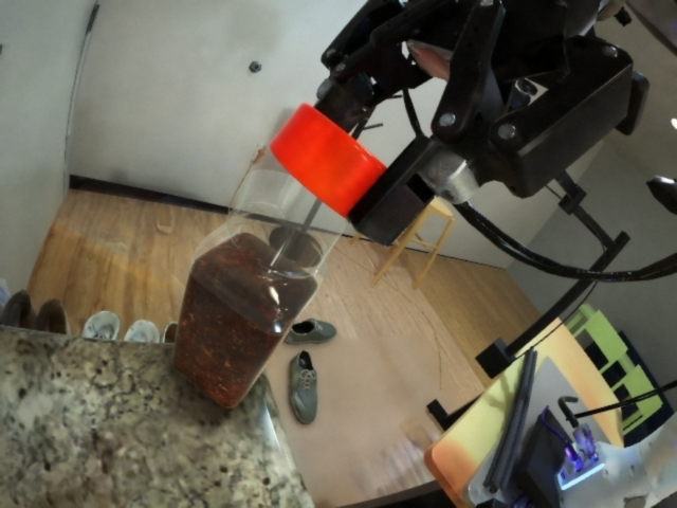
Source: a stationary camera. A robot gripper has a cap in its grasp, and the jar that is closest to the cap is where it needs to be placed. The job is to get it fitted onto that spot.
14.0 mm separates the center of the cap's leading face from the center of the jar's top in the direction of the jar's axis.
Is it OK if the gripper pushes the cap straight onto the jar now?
No. Tilt the cap's tail end 9.7 degrees left and 9.7 degrees closer to the camera, pivoting on its lower end. Move the cap 7 mm left and 6 mm farther from the camera. Then slide it straight on.
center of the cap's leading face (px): (324, 185)
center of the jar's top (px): (297, 199)
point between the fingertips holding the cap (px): (320, 194)
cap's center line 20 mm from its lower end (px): (356, 148)
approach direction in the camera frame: [-0.48, 0.72, 0.49]
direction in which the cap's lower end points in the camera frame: [-0.63, 0.71, 0.31]
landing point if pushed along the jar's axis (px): (309, 212)
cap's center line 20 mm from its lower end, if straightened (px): (348, 144)
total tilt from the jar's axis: 13.7 degrees
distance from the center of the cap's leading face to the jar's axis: 10 mm
